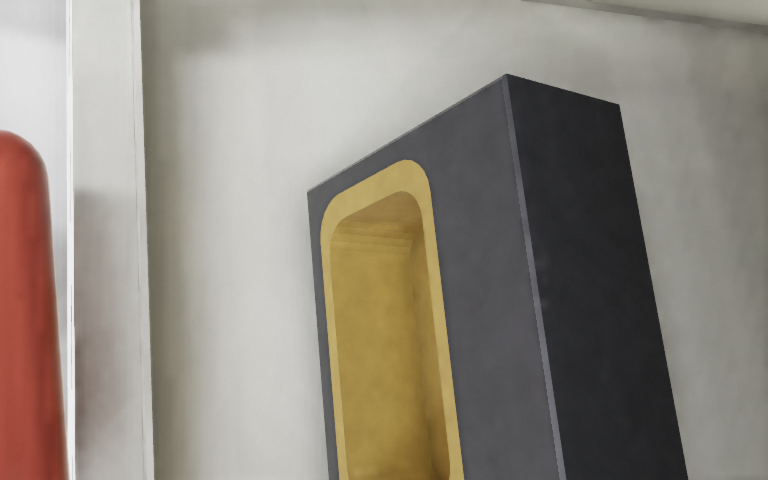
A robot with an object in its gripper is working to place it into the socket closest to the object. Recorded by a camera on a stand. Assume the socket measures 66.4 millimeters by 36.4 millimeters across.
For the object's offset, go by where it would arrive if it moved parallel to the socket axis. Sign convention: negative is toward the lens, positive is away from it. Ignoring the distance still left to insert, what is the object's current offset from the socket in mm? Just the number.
-5.2
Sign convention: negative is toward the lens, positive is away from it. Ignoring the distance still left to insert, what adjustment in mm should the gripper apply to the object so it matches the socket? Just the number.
5.2
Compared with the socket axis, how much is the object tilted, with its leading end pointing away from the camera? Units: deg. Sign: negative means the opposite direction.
0.8
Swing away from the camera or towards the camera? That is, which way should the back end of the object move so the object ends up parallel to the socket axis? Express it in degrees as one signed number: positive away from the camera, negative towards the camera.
0.8
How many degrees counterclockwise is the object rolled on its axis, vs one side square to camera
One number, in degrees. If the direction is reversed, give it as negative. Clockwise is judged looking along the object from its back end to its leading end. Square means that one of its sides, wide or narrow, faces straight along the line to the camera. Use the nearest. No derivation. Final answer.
8.3
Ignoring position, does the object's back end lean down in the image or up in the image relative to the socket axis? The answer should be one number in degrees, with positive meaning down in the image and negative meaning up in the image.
3.8
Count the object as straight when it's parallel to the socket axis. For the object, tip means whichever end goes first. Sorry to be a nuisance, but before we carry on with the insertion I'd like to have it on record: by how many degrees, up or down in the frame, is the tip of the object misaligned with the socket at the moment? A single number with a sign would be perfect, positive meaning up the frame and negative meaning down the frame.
+3.8°
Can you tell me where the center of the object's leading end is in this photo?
(41, 344)
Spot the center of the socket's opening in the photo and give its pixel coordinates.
(382, 348)
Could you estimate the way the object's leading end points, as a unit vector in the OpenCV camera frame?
[0.79, 0.01, 0.61]
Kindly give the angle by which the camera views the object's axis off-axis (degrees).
75.6°
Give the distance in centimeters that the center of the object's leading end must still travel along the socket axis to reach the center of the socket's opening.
7.28 cm
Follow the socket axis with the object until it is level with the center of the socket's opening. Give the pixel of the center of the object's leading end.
(397, 342)
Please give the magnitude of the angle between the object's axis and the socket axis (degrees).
3.9°
